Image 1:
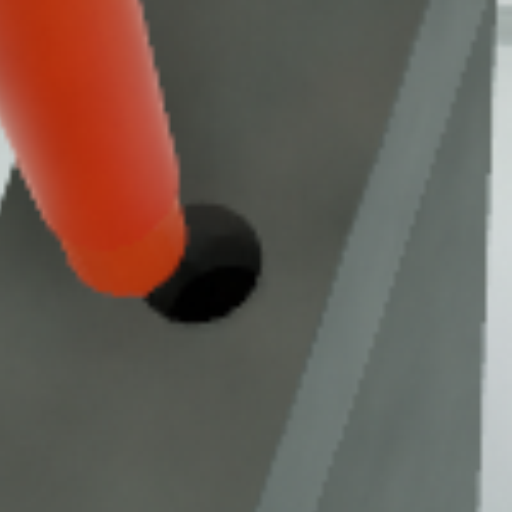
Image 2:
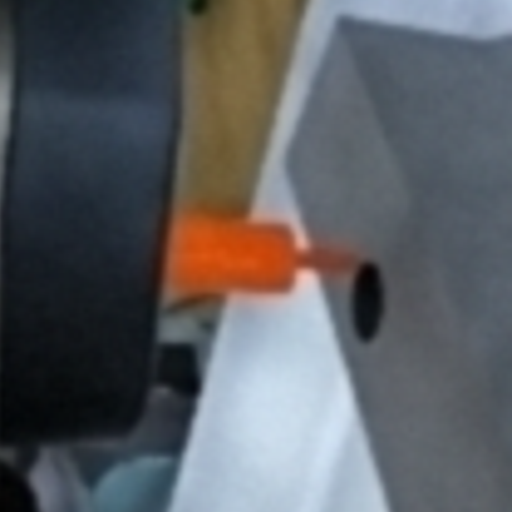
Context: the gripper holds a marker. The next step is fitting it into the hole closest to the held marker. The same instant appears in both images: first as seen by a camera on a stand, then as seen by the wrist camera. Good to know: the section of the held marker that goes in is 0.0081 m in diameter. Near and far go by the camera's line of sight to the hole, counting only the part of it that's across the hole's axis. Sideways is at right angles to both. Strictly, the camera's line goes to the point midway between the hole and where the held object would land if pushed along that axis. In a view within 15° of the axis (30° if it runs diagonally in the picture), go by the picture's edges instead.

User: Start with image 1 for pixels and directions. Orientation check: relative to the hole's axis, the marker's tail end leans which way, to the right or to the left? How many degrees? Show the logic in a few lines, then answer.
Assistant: Leading end at (141, 285)
30 mm back along its center line: (84, 118)
If it were straight, that would be at (45, 125)
The difference has a component of 37.5 px to the right
At about 17.35 px/mm, that's 37.5 / 17.35 = 2.2 mm
Its tail end leans asin(2.2 / 30) = 4° that way, so its leading end points to the left
So: 4° right
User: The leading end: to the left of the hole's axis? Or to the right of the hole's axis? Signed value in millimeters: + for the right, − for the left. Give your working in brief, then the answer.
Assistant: Leading end at (141, 285), hole at (197, 262)
Gap along the axis ≈ 1.2 mm
Pushed straight in, it lands at (144, 290)
Its miss has a component of 59.4 px to the left
Scale that way ≈ 14.01 px/mm
Offset = 59.4 / 14.01 = 4.2 mm
So: -4.2
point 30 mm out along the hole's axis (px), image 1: (114, 98)
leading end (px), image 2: (359, 263)
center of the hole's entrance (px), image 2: (366, 301)
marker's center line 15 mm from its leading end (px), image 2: (243, 256)
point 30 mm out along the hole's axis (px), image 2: (132, 269)
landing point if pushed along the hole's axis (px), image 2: (368, 264)
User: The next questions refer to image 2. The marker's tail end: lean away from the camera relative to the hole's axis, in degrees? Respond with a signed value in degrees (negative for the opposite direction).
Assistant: 1
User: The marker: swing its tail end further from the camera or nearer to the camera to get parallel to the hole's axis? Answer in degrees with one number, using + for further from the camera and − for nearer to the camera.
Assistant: -1
